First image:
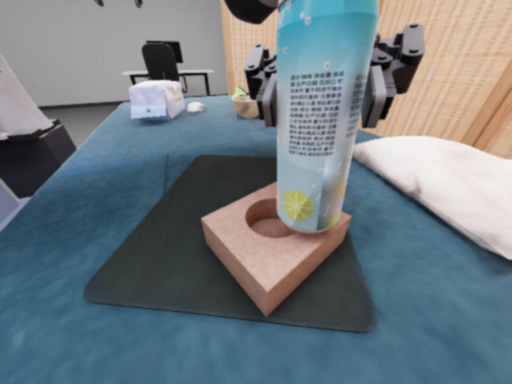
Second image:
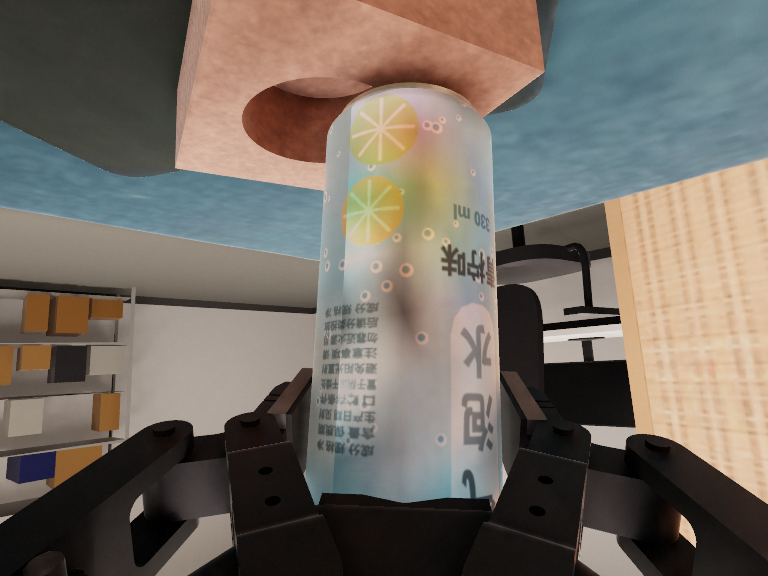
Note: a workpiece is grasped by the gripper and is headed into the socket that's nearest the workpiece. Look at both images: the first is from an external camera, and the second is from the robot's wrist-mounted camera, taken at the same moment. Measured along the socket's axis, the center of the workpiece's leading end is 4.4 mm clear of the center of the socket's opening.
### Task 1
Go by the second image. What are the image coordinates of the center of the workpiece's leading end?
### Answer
x=408, y=127
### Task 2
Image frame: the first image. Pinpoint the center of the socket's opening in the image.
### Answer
x=274, y=215
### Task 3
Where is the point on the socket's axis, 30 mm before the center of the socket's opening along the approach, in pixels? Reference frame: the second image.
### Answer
x=327, y=207
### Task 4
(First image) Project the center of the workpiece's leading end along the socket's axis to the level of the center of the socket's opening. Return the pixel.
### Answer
x=306, y=219
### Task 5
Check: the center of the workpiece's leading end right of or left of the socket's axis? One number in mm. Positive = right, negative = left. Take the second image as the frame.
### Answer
29
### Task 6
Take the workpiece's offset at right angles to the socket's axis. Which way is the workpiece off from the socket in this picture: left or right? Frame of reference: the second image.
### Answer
right
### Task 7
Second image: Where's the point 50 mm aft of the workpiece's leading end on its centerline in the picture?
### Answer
x=405, y=266
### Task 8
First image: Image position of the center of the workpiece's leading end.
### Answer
x=306, y=216
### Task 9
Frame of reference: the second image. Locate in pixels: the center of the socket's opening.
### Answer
x=324, y=127
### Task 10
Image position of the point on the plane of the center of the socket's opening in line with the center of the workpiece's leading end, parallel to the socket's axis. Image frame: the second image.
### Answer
x=407, y=116
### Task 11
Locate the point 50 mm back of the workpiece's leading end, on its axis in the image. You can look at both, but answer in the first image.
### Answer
x=311, y=166
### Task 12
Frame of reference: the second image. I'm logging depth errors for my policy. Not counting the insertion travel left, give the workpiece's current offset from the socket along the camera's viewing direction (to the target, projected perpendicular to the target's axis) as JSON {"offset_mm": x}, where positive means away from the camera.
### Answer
{"offset_mm": -5}
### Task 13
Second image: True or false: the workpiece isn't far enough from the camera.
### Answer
True
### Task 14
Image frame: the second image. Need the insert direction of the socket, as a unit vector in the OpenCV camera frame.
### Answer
[-0.05, -0.98, 0.17]
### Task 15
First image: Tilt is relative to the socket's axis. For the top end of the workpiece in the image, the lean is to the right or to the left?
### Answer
left
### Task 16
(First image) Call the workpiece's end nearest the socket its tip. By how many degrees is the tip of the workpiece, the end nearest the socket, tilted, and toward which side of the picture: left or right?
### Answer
4° to the right
